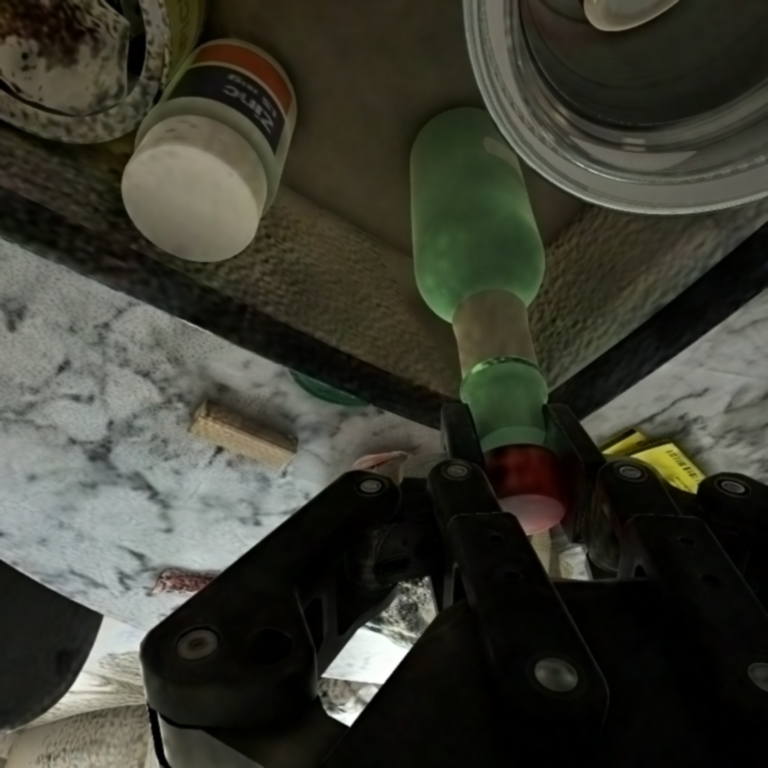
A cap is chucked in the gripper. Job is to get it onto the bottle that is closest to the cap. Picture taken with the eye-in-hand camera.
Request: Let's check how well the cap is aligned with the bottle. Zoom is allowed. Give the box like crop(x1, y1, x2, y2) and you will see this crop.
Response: crop(350, 300, 600, 550)
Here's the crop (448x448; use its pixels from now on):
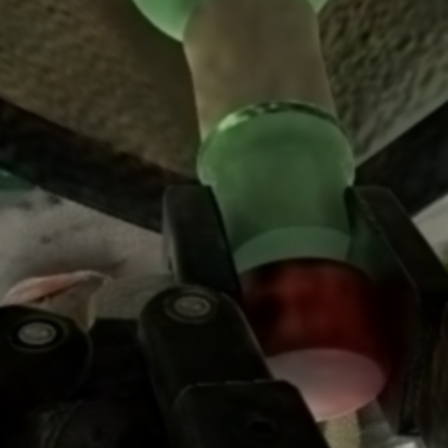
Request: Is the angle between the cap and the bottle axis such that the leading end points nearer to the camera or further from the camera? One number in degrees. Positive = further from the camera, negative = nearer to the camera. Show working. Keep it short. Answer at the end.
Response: If it were straight, the cap would be seen about 55° from end-on
It's seen about 58° from end-on
Its rear end leans 58 - 55 = 3° further from the camera, so its leading end points nearer to the camera
Answer: -3
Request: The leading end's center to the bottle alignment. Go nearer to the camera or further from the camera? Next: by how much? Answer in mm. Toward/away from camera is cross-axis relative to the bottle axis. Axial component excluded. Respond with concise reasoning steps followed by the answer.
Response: Leading end at (290, 303), bottle at (294, 268)
Gap along the axis ≈ 12.4 mm
Pushed straight on, it lands at (278, 236)
Its miss has a component of 34.9 px nearer to the camera
Scale that way ≈ 3.98 px/mm
Offset = 34.9 / 3.98 = 8.8 mm
Answer: Further, 8.8 mm
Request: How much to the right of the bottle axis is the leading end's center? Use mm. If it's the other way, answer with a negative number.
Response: -1.4
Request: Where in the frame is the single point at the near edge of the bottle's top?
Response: (286, 225)
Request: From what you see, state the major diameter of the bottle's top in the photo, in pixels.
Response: 141 px
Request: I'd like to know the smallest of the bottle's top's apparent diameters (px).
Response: 83 px
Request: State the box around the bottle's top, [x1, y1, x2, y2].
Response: [224, 224, 364, 309]
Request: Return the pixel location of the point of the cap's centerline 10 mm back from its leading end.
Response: (301, 365)
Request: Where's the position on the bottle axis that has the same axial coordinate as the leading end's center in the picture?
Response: (306, 335)
